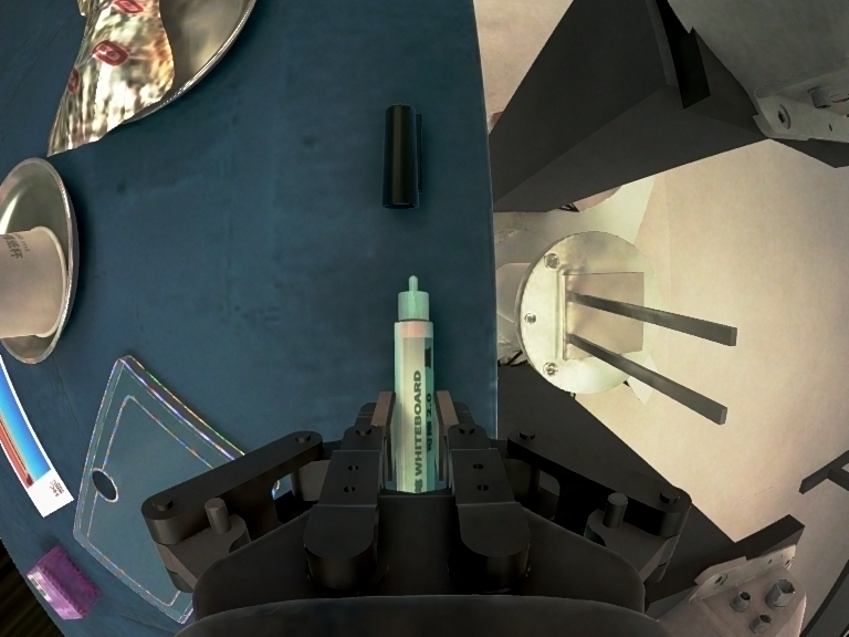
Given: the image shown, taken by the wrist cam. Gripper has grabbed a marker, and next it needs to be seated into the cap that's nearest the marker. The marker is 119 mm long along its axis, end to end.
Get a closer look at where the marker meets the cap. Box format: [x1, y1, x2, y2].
[280, 140, 520, 380]
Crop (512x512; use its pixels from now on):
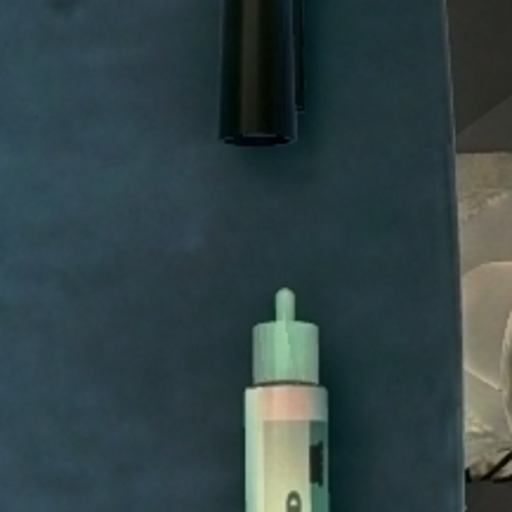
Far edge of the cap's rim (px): [257, 146]
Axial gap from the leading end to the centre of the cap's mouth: 30.2 mm
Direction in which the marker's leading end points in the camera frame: [-0.01, -0.99, 0.12]
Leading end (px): [285, 288]
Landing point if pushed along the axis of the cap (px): [283, 137]
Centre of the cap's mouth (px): [257, 141]
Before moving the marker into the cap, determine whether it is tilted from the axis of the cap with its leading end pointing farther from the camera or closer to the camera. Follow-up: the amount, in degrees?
15° farther
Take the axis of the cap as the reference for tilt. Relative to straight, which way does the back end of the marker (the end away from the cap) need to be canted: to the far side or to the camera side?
Far side
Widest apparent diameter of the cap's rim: 68 px
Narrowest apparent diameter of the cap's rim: 10 px
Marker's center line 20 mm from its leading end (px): [286, 388]
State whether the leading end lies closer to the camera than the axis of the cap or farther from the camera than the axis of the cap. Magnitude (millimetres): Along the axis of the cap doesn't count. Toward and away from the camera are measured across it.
Can't tell exactly from this view: probably between 8.0 mm closer and 6.0 mm farther. A closer look or another angle would help.
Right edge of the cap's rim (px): [291, 140]
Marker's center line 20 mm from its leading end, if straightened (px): [286, 388]
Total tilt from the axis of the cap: 15°
